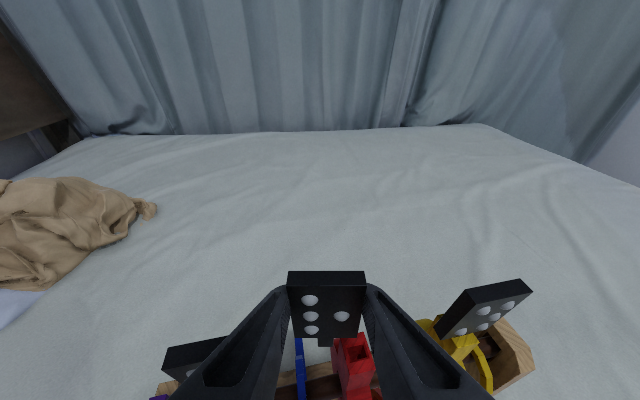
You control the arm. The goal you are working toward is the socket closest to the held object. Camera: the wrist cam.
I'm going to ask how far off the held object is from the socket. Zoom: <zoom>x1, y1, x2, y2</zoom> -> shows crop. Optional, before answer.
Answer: <zoom>260, 280, 380, 400</zoom>
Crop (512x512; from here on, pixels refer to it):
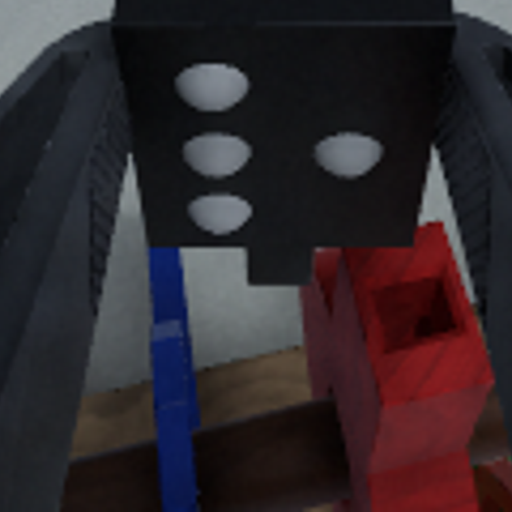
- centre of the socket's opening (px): (414, 306)
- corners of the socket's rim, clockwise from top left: (367, 283), (442, 266), (463, 329), (383, 348)
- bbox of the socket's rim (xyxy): [367, 266, 463, 348]
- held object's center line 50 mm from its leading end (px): (282, 37)
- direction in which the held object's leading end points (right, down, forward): [0.01, 0.82, 0.57]
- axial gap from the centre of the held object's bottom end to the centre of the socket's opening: 3 mm
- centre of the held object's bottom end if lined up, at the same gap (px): (416, 295)
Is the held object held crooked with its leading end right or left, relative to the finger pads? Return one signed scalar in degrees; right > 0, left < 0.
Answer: 0
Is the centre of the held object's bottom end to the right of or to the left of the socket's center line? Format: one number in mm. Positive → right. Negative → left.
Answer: -17
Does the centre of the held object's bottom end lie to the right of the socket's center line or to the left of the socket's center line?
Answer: left
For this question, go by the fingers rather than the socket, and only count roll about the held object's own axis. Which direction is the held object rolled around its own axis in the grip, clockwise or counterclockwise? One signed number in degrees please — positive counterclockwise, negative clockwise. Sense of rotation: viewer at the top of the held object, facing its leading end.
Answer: 0
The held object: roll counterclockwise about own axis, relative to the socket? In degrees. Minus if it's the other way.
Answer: -11
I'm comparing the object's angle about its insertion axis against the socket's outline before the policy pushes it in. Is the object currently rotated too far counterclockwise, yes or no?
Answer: No.
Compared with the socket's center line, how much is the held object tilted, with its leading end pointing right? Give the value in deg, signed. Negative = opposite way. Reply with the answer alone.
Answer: +1
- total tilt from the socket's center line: 1 deg
